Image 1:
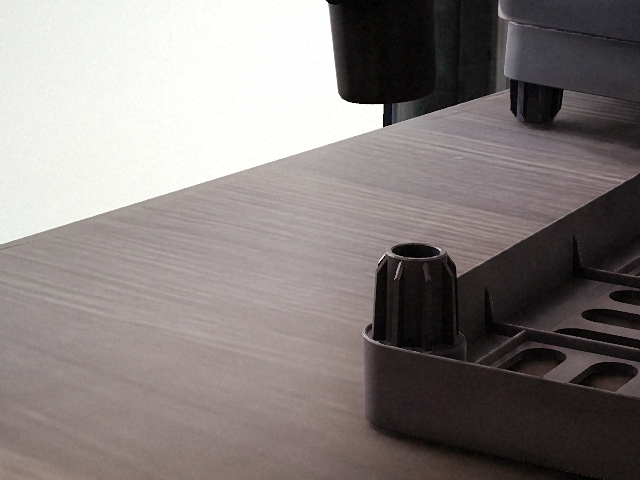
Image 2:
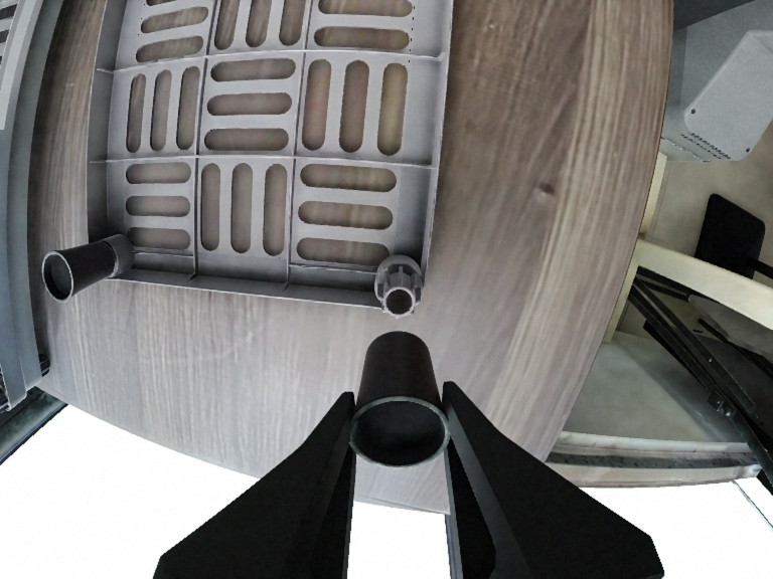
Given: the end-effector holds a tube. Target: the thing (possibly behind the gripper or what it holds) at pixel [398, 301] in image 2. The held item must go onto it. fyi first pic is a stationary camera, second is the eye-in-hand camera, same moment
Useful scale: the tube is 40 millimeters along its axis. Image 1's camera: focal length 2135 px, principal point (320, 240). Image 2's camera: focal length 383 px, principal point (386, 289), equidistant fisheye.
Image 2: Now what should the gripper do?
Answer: Tilt the tube's rear end 5 degrees closer to the camera, pivoting on its leading end. Move the tube 8.4 mm closer to the camera. Then push it straight on.
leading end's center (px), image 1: (387, 95)
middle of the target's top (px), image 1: (416, 250)
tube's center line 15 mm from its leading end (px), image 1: (383, 30)
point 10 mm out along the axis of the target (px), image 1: (418, 208)
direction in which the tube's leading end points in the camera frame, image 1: [0.07, 0.96, 0.26]
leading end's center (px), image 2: (397, 357)
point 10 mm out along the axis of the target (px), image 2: (399, 309)
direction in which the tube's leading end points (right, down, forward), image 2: [0.02, -0.38, 0.92]
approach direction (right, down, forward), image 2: [0.03, -0.29, 0.96]
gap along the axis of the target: 35.7 mm
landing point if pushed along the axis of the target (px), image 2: (397, 320)
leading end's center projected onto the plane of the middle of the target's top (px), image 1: (383, 244)
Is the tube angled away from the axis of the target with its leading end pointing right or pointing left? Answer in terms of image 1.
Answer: right
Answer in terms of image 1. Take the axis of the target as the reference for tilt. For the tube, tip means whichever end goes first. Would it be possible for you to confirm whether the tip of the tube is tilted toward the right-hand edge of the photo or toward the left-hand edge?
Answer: It is tilted toward the right-hand edge.
